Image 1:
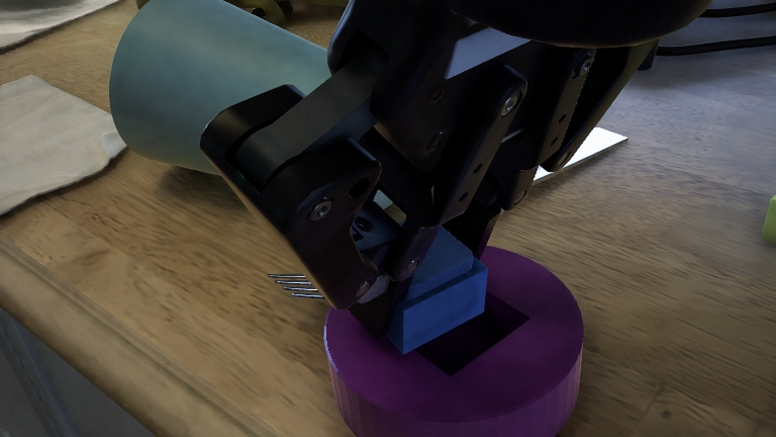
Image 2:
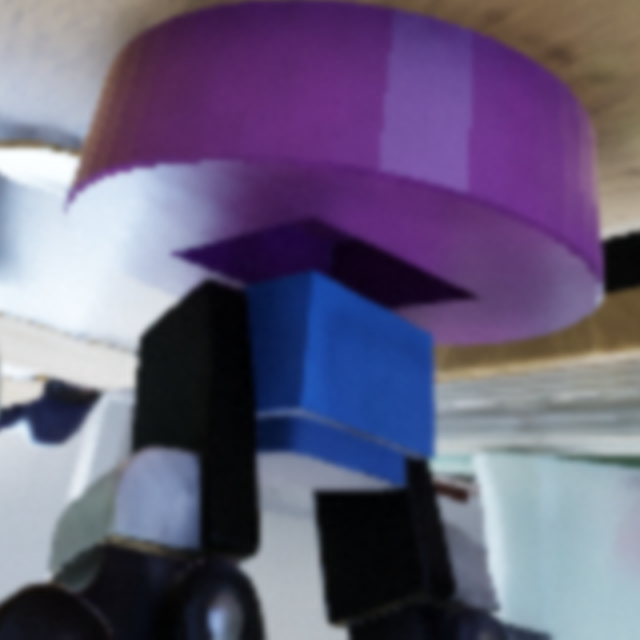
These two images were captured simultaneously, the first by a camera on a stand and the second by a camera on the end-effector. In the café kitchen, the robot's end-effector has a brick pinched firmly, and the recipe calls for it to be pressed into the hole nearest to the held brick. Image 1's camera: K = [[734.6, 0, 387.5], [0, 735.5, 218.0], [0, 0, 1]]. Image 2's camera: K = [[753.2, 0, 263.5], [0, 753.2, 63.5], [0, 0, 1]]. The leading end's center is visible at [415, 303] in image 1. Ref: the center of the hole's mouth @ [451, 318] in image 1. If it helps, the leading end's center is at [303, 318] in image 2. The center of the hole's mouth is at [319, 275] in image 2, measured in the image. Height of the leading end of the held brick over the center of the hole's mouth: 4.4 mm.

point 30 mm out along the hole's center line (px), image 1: [447, 245]
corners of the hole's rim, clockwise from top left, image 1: [373, 319], [451, 269], [530, 318], [450, 377]
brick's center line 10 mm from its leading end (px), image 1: [415, 281]
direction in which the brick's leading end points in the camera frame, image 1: [0.02, 0.78, 0.63]
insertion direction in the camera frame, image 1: [0.09, 0.82, 0.57]
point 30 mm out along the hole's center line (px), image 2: [291, 484]
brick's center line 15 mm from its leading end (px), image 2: [295, 412]
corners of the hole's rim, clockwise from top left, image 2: [167, 253], [313, 216], [483, 297], [324, 316]
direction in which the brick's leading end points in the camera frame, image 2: [0.12, -0.80, 0.59]
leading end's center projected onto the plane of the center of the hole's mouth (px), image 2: [306, 293]
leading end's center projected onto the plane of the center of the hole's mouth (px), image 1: [415, 313]

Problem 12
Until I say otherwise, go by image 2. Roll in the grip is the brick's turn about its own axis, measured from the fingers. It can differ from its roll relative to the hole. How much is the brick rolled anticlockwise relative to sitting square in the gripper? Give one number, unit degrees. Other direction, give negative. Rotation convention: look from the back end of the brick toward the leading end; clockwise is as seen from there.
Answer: -9

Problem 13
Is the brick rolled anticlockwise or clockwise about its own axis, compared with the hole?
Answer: clockwise

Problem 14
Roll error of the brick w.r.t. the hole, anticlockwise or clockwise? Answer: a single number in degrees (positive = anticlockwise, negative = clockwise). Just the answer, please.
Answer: -6

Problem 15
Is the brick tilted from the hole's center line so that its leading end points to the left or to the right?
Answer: left

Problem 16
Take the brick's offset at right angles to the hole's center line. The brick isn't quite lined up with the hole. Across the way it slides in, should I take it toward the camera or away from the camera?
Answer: toward

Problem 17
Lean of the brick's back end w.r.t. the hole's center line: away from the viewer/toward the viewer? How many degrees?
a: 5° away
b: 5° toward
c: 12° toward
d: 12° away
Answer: b

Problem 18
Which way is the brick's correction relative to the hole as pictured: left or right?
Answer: Right

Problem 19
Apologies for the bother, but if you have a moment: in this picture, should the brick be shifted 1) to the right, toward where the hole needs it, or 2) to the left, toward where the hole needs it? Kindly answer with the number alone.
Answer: 1

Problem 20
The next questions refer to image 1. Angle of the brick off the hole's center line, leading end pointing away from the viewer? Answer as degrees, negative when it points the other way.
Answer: 4

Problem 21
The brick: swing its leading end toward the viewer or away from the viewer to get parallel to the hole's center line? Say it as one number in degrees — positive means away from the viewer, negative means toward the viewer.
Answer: -4
